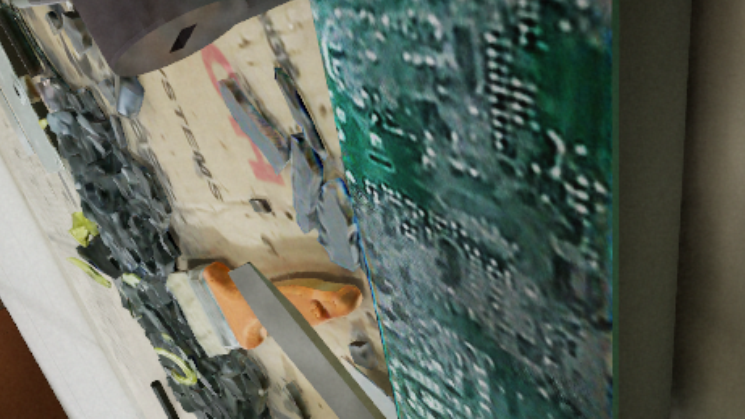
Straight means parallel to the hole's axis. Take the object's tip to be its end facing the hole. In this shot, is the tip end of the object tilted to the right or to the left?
It's tilted to the left.
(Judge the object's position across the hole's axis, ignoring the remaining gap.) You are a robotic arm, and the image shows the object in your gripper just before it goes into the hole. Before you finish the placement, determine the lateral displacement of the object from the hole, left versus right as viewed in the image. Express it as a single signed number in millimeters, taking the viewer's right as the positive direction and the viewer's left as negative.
-7.7 mm
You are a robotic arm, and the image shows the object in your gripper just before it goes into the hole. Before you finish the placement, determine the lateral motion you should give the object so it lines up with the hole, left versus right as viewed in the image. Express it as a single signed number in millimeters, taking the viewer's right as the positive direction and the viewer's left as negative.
+7.7 mm
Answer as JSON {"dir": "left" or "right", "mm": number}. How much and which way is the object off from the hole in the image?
{"dir": "left", "mm": 7.7}
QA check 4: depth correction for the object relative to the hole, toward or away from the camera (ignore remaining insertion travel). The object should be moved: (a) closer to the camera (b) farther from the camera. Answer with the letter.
a
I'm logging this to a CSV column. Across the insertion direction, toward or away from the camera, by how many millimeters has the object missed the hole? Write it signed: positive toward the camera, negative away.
-7.4
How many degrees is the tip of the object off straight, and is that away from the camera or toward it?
8°, toward the camera
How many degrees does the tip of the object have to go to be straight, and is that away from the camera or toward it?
8°, away from the camera
